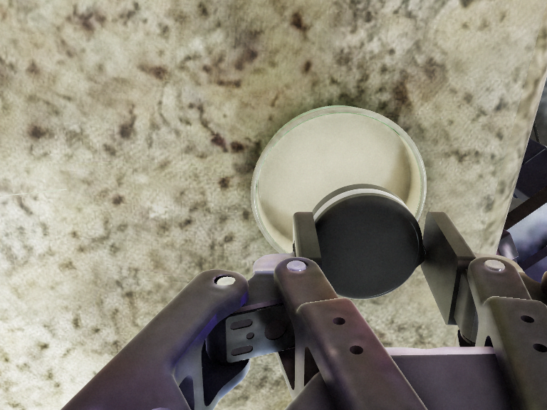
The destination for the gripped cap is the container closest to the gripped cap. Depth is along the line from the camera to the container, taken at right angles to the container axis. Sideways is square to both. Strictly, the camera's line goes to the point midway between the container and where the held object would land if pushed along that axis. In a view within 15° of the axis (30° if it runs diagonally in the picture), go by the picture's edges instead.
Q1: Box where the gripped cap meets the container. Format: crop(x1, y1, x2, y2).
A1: crop(220, 30, 520, 330)
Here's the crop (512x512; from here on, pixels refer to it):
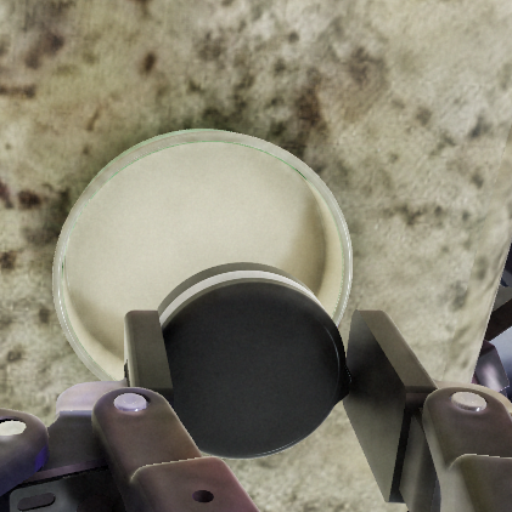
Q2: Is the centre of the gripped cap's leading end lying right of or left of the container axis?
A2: Right
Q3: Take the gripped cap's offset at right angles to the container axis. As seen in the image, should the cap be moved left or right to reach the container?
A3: Left
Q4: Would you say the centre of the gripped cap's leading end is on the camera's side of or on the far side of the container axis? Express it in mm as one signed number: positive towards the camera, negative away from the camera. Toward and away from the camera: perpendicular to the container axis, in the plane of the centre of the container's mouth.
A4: -5.3
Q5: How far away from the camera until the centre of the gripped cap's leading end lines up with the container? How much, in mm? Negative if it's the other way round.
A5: -5.3
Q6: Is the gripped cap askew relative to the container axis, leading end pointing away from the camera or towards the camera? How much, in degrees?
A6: 0°
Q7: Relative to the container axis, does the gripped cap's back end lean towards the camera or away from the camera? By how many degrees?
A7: 0°
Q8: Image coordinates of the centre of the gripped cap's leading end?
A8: (236, 348)
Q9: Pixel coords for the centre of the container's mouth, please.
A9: (202, 282)
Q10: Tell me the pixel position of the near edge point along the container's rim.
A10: (151, 152)
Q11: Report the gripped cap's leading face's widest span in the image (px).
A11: 187 px
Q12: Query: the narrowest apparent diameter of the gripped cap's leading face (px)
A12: 165 px
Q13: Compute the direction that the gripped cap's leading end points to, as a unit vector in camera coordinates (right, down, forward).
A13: [-0.02, -0.37, 0.93]
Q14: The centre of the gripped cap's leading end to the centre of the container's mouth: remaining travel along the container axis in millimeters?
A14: 29.0 mm
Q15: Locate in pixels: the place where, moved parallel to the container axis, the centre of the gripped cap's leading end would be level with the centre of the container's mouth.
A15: (215, 298)
